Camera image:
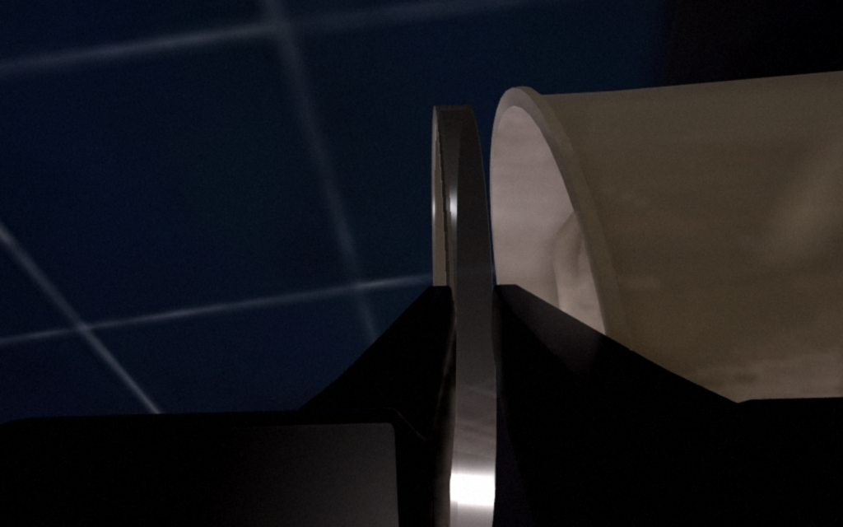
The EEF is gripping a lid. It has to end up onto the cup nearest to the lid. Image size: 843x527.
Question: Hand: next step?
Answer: Tilt the lid's tail end 7° down in the image, pivoting on its leading end. Move the lid 9.1 mm down in the image and 32.6 mm towards the camera. Then push it straight on.
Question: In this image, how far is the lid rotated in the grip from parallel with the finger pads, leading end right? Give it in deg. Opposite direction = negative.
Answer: 90
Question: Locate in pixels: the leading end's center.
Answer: [469, 322]
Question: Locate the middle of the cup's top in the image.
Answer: [539, 350]
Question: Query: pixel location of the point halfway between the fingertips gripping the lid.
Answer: [467, 313]
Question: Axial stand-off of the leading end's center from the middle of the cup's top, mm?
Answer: 11.5 mm
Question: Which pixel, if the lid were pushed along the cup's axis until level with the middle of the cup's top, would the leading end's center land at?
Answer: [511, 316]
